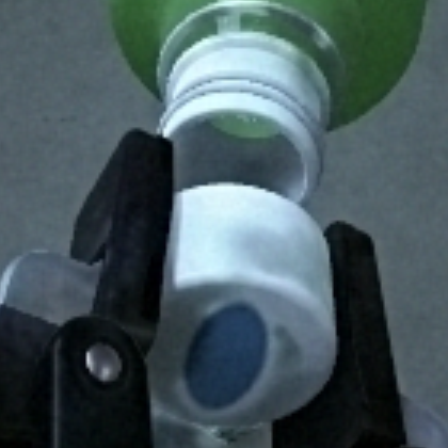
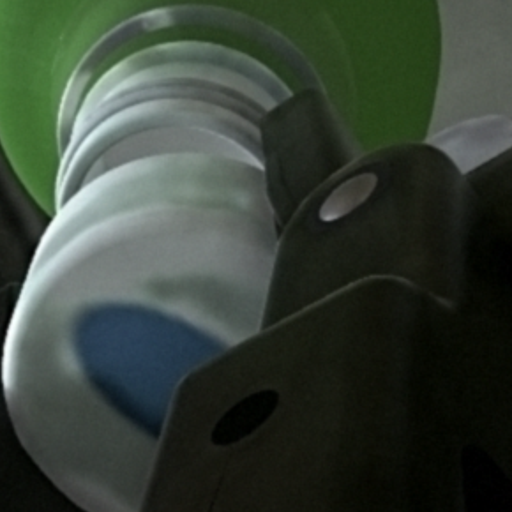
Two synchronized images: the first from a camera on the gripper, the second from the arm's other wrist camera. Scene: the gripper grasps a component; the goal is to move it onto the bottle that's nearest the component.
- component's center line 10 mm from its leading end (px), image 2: (186, 353)
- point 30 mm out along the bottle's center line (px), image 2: (150, 374)

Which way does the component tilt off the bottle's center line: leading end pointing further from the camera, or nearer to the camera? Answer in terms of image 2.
further
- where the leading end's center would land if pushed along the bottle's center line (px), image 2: (200, 235)
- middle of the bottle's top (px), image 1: (236, 174)

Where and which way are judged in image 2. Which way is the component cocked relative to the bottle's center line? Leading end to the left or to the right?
left

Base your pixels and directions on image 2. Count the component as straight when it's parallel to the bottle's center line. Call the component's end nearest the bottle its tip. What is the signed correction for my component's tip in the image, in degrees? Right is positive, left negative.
2°
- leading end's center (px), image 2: (189, 308)
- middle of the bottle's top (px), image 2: (178, 228)
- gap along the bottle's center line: 16.7 mm
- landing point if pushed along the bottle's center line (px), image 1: (237, 185)
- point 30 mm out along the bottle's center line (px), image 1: (213, 322)

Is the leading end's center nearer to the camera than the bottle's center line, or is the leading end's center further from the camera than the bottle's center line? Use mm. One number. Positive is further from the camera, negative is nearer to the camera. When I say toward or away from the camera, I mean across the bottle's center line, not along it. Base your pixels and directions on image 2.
0.4
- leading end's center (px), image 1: (226, 262)
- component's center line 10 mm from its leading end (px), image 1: (226, 316)
